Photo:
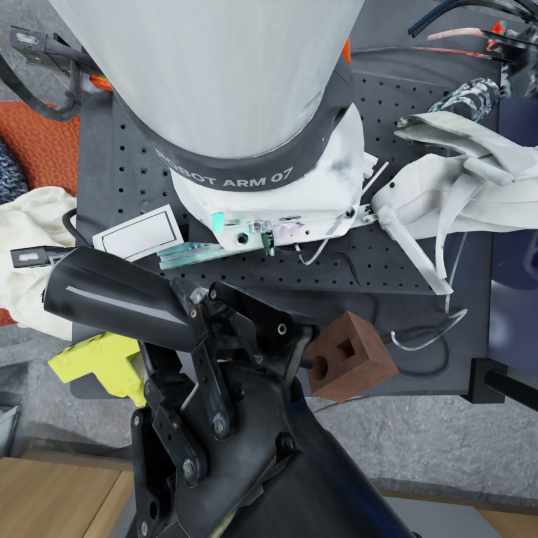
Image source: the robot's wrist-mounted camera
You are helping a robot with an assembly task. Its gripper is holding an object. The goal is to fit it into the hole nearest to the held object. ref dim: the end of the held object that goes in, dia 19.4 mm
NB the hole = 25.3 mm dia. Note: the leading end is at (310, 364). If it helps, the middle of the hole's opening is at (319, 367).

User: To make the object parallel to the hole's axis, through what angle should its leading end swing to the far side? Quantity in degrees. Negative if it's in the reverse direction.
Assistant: -1

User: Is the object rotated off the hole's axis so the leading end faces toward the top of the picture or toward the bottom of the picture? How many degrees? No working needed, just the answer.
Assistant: up, 1°

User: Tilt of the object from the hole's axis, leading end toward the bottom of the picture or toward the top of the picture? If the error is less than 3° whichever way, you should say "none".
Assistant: none
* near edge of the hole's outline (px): (327, 370)
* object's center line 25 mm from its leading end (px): (291, 358)
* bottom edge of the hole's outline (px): (316, 380)
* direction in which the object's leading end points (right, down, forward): [0.81, 0.43, 0.39]
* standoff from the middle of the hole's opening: 16 mm
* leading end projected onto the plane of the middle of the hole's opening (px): (321, 368)
